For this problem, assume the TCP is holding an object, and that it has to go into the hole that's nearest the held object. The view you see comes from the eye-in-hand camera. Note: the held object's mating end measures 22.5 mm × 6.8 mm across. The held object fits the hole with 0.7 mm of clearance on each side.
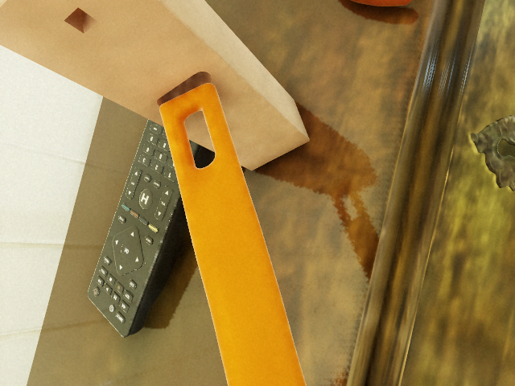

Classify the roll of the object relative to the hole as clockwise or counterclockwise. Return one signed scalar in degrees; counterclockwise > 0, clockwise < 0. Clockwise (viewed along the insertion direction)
-12.6
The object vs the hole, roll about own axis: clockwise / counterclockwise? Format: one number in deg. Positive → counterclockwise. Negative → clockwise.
-12.6
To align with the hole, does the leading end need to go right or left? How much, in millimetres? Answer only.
0.3 mm left
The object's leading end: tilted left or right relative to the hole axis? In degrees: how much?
1.1° left
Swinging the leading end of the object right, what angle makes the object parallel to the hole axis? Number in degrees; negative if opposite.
+1.1
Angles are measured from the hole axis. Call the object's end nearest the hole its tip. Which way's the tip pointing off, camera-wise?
Away from the camera.
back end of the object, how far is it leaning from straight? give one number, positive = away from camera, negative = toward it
-2.4°
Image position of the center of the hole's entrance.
[184, 91]
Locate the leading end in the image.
[186, 95]
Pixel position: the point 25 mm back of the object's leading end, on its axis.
[202, 152]
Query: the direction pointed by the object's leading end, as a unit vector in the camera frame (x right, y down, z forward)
[-0.30, -0.87, 0.38]
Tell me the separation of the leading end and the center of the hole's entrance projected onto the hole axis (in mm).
2.6
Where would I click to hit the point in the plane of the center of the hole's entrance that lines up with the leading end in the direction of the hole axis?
[185, 89]
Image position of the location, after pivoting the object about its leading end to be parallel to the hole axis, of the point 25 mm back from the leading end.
[201, 153]
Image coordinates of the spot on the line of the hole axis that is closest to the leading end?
[185, 96]
